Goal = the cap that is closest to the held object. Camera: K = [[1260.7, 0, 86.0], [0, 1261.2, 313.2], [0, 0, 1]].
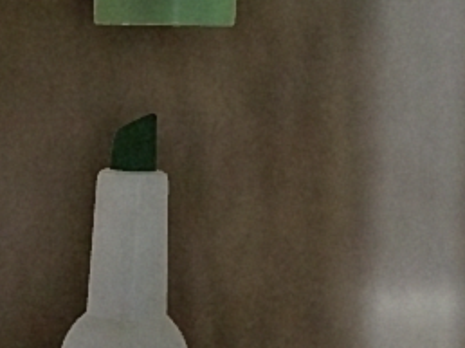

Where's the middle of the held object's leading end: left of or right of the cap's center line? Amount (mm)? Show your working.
Leading end at [142, 112], cap at [164, 24]
Gap along the axis ≈ 9.6 mm
Pushed straight in, it lands at [145, 24]
Its miss has a component of 19.0 px left
Scale that way ≈ 9.0 px/mm
Offset = 19.0 / 9.0 = 2.1 mm
Final answer: 2.1 mm left
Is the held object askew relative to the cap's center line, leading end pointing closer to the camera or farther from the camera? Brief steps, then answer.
If it were straight, the held object would be seen about 94° from end-on
It's seen about 91° from end-on
Its back end leans 94 - 91 = 3° closer to the camera, so its leading end points farther from the camera
Final answer: farther
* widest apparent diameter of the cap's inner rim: 86 px
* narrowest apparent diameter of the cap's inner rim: 0 px
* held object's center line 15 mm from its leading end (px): [136, 245]
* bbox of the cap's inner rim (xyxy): [121, 24, 206, 25]
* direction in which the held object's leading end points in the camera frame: [0.04, -0.98, -0.18]
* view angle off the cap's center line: 90°
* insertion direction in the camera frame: [0.02, -0.98, -0.22]
